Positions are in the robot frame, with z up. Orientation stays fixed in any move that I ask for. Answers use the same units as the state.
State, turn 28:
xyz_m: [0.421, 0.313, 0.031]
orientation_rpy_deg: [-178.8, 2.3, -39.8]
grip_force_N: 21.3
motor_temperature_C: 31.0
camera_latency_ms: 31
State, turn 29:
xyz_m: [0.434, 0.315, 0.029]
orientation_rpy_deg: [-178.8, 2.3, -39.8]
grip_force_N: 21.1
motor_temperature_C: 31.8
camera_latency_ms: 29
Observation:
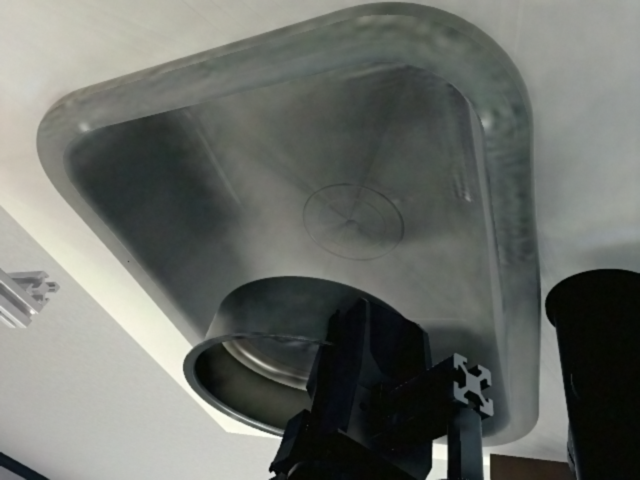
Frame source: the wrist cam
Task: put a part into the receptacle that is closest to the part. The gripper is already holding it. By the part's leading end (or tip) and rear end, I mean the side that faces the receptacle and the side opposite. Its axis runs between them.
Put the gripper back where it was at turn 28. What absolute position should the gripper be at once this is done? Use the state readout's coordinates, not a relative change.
[0.421, 0.313, 0.031]

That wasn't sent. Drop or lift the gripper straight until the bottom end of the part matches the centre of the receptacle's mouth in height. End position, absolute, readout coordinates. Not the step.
[0.434, 0.315, 0.020]
